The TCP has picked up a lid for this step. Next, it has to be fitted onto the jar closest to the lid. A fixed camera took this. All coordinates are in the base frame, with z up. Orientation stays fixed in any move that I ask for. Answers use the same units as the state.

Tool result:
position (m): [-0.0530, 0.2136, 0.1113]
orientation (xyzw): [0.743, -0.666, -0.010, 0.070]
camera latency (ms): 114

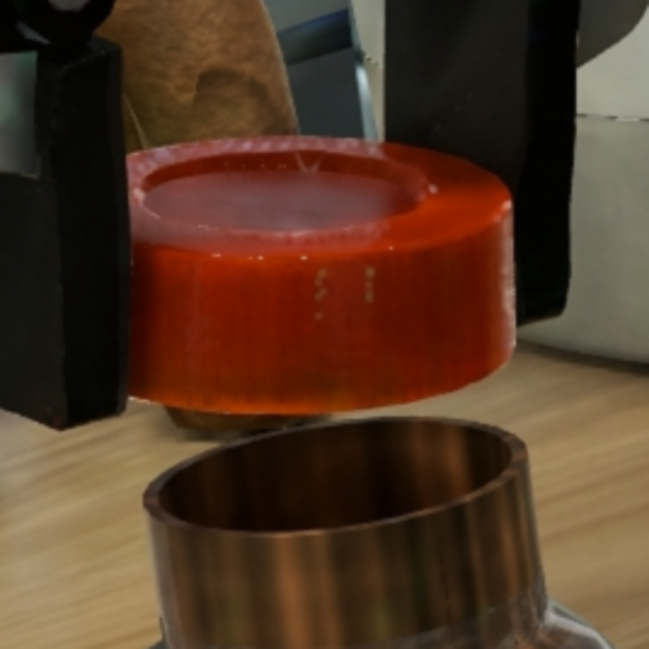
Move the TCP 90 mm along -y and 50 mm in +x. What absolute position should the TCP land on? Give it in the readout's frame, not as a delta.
[-0.0030, 0.1236, 0.1113]
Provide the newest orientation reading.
[0.743, -0.666, -0.010, 0.070]
